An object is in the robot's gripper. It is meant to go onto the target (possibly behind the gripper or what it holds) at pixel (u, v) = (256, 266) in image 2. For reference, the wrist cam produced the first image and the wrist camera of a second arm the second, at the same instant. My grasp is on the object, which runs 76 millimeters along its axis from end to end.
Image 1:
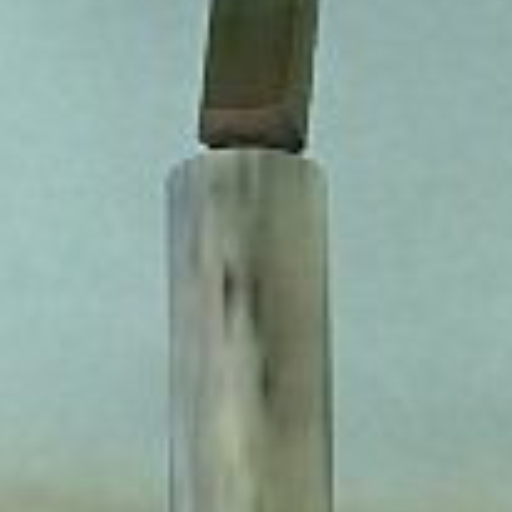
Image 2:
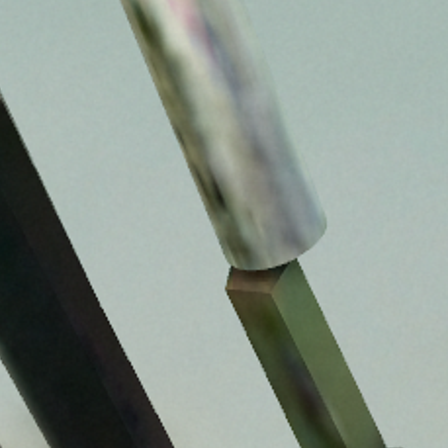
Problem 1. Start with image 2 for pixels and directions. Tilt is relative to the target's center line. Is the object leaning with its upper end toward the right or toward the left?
Its upper end is leaning toward the right.
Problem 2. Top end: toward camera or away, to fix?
toward
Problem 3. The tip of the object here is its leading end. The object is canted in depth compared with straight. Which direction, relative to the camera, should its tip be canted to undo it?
Away from the camera
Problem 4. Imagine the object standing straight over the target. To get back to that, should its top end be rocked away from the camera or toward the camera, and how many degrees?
Toward the camera, 7 degrees.
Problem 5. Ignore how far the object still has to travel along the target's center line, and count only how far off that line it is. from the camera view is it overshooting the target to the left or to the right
to the right
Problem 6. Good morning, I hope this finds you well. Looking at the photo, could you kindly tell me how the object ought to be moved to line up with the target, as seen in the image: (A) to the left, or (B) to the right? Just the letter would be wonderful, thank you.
A
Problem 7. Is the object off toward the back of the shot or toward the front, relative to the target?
Toward the back
